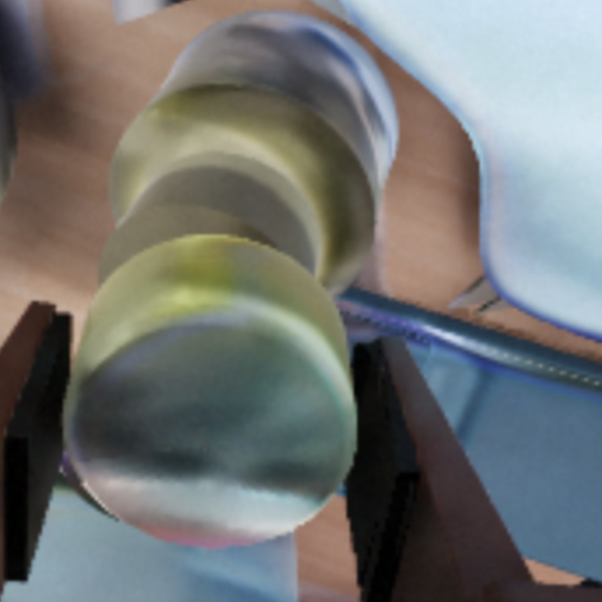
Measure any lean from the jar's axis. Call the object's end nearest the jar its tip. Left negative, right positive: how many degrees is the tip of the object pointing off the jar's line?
-10°

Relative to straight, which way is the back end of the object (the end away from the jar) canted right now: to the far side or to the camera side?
Camera side

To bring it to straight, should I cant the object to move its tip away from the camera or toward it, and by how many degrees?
Tip toward the camera, 10°

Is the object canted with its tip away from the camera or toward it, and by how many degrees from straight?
Tip away from the camera, 10°

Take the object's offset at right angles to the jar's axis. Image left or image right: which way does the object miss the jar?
Image right

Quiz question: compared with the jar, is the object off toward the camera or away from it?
Away from it

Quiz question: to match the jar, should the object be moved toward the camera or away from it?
Toward it
